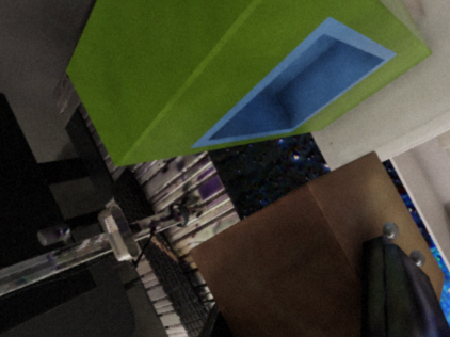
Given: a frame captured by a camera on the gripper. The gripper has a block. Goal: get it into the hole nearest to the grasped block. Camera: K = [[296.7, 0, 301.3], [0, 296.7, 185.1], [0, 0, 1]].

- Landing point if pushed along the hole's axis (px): [248, 119]
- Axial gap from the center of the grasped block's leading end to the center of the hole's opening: 33.4 mm
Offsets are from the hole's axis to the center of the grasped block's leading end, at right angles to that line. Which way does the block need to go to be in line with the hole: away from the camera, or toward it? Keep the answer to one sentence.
It needs to go away from the camera.
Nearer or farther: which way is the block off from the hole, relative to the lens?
Nearer
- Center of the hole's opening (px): [302, 97]
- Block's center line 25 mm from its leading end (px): [320, 254]
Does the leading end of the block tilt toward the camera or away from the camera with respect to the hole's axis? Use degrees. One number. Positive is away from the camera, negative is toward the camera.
0
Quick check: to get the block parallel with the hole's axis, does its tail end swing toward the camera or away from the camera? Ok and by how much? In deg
0 deg
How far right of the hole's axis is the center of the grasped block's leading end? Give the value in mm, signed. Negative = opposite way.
-23.3
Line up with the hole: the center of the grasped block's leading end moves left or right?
Right
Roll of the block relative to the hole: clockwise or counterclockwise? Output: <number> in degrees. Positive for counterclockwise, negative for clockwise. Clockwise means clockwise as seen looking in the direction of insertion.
-1
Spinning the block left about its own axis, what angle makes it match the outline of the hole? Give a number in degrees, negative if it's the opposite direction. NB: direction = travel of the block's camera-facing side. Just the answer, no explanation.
1
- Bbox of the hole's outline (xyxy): [206, 33, 385, 140]
